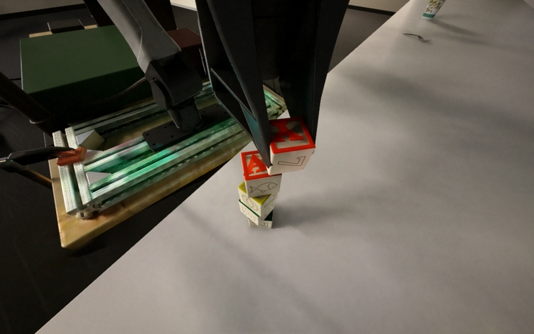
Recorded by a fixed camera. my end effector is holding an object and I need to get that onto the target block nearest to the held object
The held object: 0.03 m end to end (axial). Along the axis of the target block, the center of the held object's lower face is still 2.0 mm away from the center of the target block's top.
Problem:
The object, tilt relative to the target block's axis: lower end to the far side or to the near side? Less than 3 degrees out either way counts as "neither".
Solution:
Far side
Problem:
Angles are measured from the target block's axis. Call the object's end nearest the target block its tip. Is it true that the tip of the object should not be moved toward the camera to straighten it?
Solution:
No
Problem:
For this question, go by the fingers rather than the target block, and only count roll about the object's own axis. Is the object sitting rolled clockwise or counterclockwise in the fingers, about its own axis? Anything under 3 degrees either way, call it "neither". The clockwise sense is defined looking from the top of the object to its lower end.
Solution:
Clockwise
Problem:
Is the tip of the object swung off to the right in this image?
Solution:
No.
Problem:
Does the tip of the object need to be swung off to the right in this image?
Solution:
Yes.
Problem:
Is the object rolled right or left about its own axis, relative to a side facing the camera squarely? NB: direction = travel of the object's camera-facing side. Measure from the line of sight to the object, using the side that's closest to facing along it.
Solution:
Right
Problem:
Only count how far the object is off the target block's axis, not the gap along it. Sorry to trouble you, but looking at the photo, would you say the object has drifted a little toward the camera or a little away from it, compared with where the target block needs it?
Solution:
away
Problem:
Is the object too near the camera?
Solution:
No
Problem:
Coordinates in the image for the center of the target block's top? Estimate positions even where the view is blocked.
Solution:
(260,162)
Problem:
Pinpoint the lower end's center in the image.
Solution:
(281,157)
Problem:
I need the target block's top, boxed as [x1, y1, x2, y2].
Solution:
[239, 147, 282, 180]
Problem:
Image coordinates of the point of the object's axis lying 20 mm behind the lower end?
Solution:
(286,142)
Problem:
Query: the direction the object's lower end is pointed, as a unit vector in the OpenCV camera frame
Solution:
[-0.08, 0.51, 0.86]
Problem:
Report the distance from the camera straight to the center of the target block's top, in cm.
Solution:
13.9 cm
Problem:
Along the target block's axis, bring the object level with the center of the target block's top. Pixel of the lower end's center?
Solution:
(281,159)
